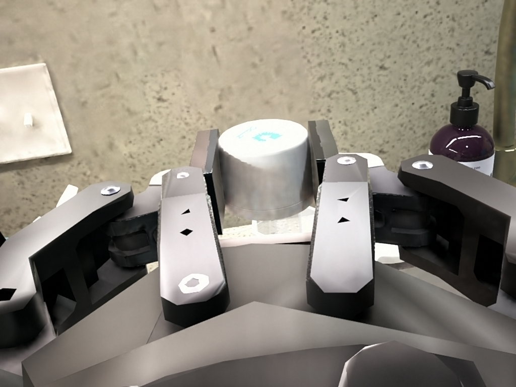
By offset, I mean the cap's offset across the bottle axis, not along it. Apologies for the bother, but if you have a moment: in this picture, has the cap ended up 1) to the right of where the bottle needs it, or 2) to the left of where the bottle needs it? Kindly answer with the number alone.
2
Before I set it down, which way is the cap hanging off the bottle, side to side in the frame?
Left
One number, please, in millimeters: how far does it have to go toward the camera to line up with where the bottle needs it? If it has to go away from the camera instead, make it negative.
+1.8 mm
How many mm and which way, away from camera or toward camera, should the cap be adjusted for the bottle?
1.8 mm toward the camera.
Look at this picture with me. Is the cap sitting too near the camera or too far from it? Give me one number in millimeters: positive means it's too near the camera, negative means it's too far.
-1.8 mm
